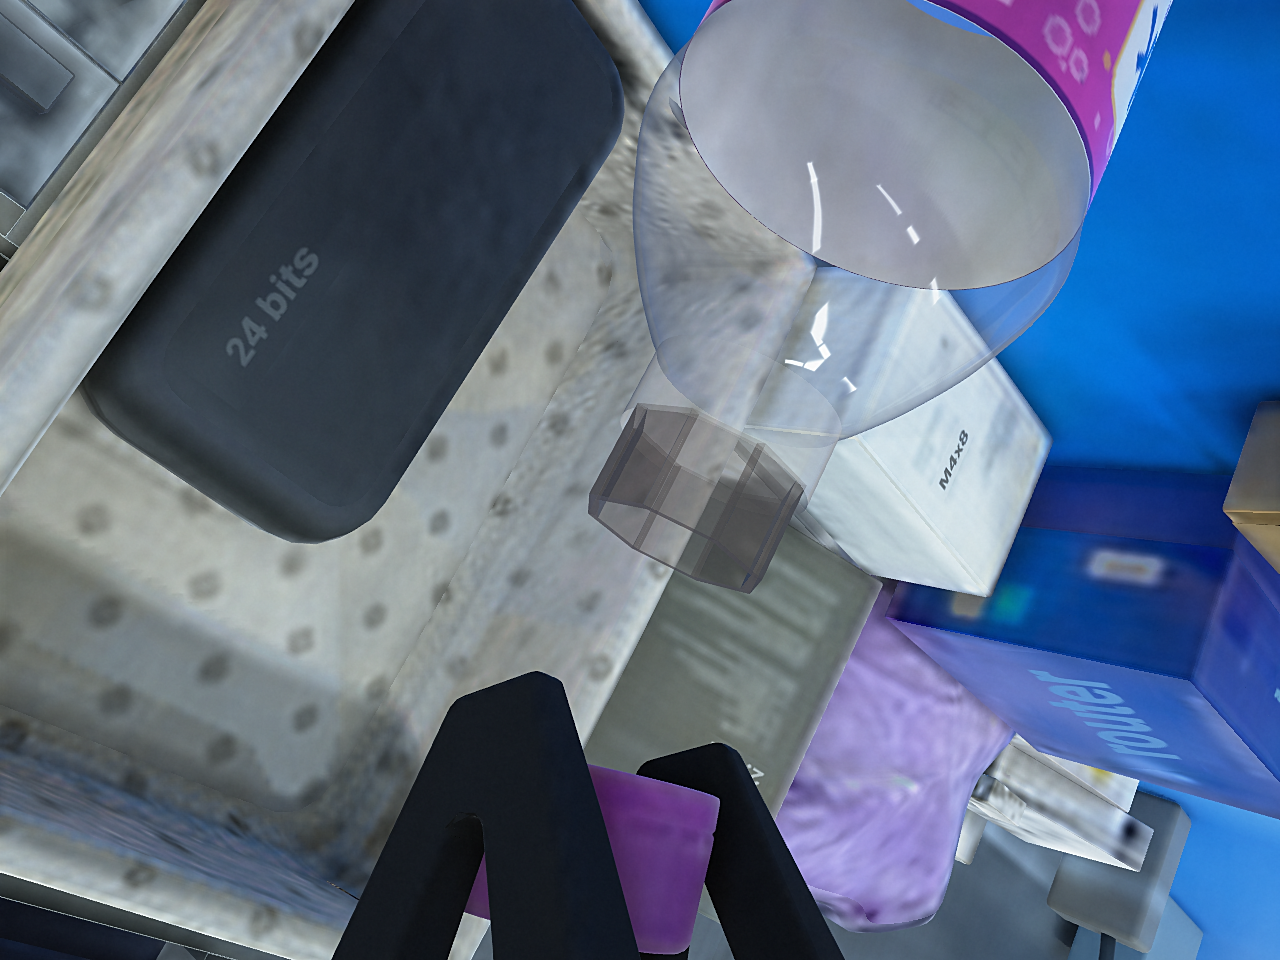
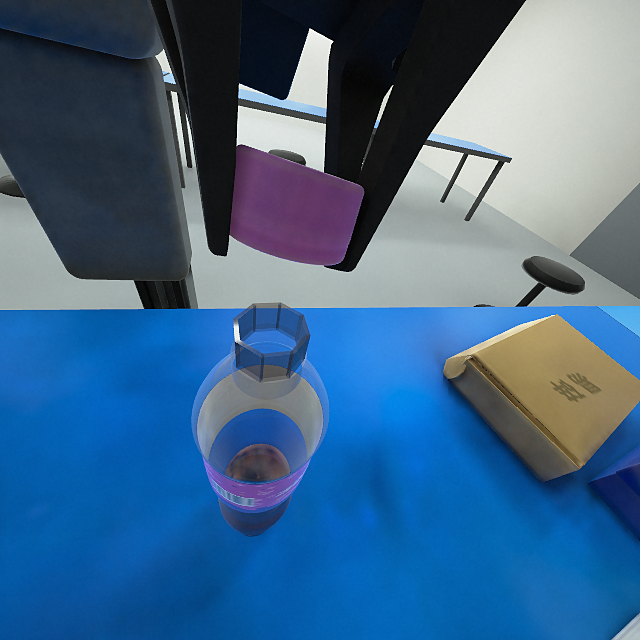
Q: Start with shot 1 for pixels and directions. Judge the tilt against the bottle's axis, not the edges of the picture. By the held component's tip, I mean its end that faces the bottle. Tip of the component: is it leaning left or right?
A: Left.
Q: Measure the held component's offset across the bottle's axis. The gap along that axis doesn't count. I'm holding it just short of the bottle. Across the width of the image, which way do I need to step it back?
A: To the left.
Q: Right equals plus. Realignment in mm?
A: -3.6 mm
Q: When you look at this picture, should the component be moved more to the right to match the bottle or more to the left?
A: left
